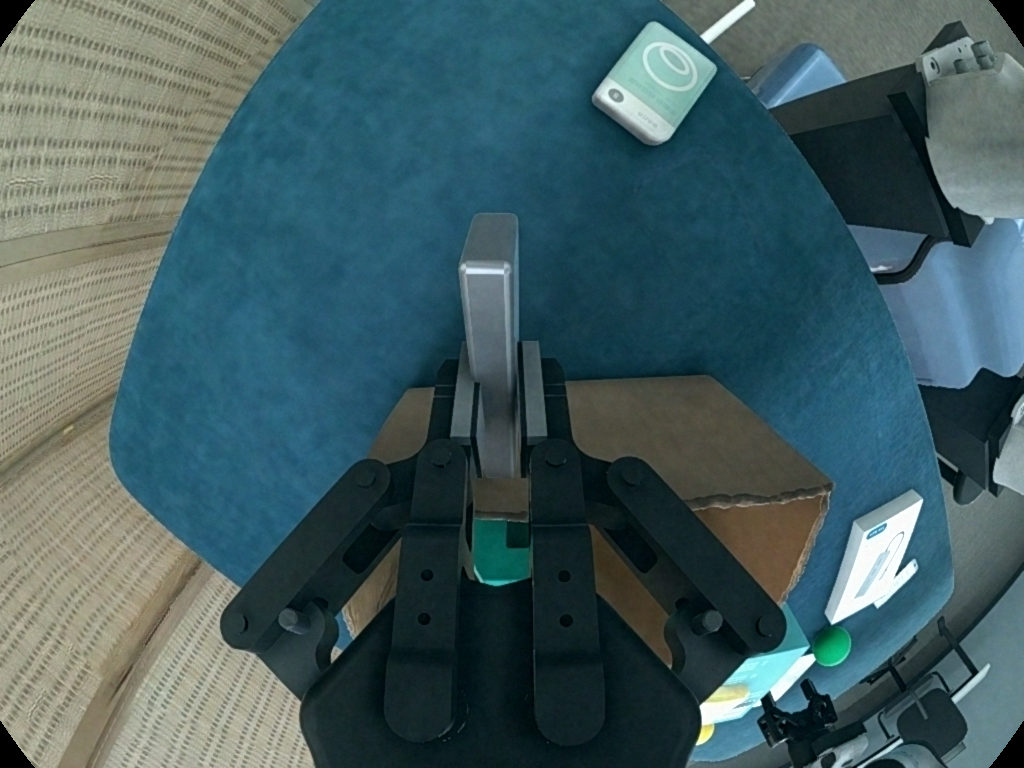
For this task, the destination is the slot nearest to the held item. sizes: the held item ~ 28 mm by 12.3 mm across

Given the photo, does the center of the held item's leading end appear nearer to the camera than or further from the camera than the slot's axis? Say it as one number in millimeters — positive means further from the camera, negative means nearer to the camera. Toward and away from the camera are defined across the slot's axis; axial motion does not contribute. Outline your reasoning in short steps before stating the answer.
Leading end at (502, 449), slot at (517, 524)
Gap along the axis ≈ 86.4 mm
Pushed straight in, it lands at (508, 528)
Its miss has a component of 3.4 px nearer to the camera
Scale that way ≈ 1.59 px/mm
Offset = 3.4 / 1.59 = 2.1 mm
Answer: -2.1
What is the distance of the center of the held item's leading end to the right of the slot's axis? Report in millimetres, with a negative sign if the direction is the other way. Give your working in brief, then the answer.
Leading end at (502, 449), slot at (517, 524)
Gap along the axis ≈ 86.4 mm
Pushed straight in, it lands at (508, 528)
Its miss has a component of 9.1 px to the left
Scale that way ≈ 1.74 px/mm
Offset = 9.1 / 1.74 = 5.2 mm
Answer: -5.2
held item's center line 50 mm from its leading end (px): (497, 362)
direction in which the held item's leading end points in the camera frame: [0.01, 0.66, 0.75]
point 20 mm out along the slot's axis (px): (517, 510)
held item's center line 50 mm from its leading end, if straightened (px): (495, 362)
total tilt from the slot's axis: 1°
